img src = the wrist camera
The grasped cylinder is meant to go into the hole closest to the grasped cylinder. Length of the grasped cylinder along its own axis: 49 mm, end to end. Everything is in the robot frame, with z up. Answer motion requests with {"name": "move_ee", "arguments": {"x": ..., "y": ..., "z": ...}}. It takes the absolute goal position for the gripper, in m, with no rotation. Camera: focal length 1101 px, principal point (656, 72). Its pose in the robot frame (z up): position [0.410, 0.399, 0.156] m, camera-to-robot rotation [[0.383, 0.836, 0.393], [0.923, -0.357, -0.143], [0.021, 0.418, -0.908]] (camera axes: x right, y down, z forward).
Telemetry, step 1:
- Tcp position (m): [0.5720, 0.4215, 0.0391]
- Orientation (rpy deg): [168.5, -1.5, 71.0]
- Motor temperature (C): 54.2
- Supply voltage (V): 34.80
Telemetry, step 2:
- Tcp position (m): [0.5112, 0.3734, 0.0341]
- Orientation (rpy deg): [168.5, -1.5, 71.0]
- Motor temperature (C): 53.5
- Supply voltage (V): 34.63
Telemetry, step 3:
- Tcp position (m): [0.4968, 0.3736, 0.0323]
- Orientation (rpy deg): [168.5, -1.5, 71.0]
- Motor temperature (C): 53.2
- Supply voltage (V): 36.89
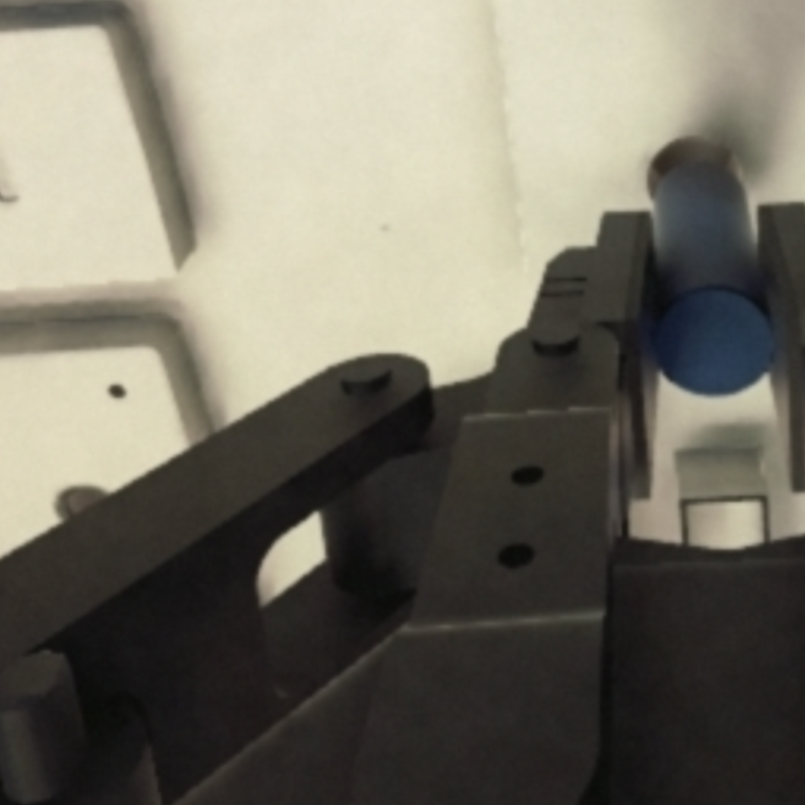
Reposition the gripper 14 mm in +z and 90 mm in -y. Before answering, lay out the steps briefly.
Now at [0.4968, 0.3736, 0.0323]
Move by [0.0000, -0.0900, 0.0140]
x: 0.4968 + 0.0000 = 0.4968
y: 0.3736 - 0.0900 = 0.2836
z: 0.0323 + 0.0140 = 0.0463
Answer: {"name": "move_ee", "arguments": {"x": 0.4968, "y": 0.2836, "z": 0.0463}}
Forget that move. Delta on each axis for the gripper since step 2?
[-0.0144, 0.0002, -0.0018]
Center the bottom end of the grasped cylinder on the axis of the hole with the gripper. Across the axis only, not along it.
{"name": "move_ee", "arguments": {"x": 0.4948, "y": 0.3736, "z": 0.0323}}
